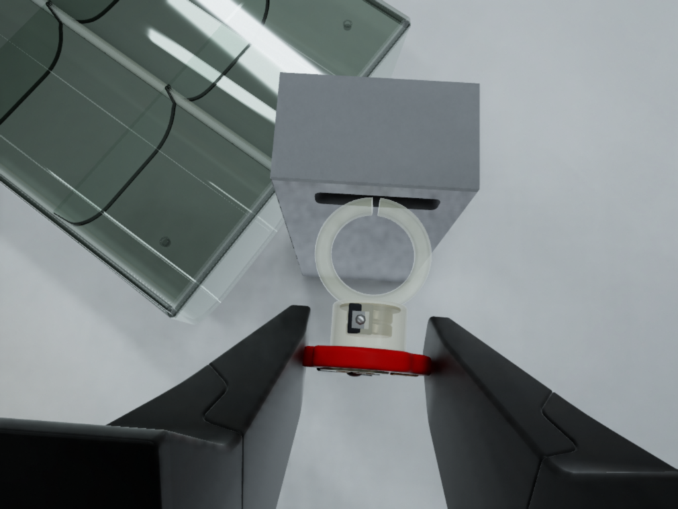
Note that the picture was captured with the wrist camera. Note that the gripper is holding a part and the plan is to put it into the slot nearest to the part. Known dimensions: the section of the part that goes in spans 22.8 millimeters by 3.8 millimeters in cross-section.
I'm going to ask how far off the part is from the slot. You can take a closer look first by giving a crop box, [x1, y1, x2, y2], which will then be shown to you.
[150, 120, 460, 430]
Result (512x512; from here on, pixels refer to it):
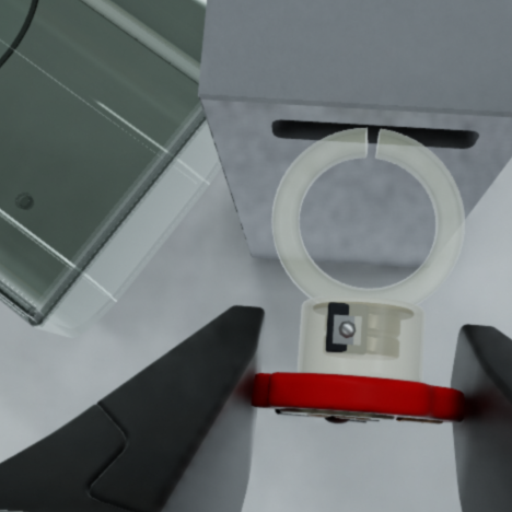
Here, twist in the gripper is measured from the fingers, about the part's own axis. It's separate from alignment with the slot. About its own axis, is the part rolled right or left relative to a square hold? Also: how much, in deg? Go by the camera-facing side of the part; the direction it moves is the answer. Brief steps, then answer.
Across its leading end, its midline runs from (326, 127) to (419, 133)
Square in the fingers, that would run from (326, 127) to (419, 134)
So it's rolled about 1° left
Final answer: Left, 1 deg
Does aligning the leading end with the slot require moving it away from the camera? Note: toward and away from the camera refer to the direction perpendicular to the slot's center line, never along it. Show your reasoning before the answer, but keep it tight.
Leading end at (372, 130), slot at (374, 134)
Gap along the axis ≈ 1.4 mm
Pushed straight in, it lands at (373, 120)
Its miss has a component of 14.3 px towards the camera
Scale that way ≈ 2.66 px/mm
Offset = 14.3 / 2.66 = 5.4 mm
Final answer: Yes
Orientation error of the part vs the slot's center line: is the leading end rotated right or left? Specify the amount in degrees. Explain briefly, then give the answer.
Leading end at (372, 130)
30 mm back along its center line: (359, 379)
If it were straight, that would be at (361, 380)
The difference has a component of 1.8 px left
At about 8.78 px/mm, that's 1.8 / 8.78 = 0.2 mm
Its rear end leans asin(0.2 / 30) = 0° that way
Final answer: 0 deg
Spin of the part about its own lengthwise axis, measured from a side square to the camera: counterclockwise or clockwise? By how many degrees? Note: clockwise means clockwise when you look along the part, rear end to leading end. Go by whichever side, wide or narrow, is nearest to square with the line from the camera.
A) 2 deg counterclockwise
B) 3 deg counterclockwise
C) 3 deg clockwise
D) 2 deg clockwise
C
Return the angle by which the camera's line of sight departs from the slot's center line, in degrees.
71 deg
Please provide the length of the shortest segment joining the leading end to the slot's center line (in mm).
5.4 mm
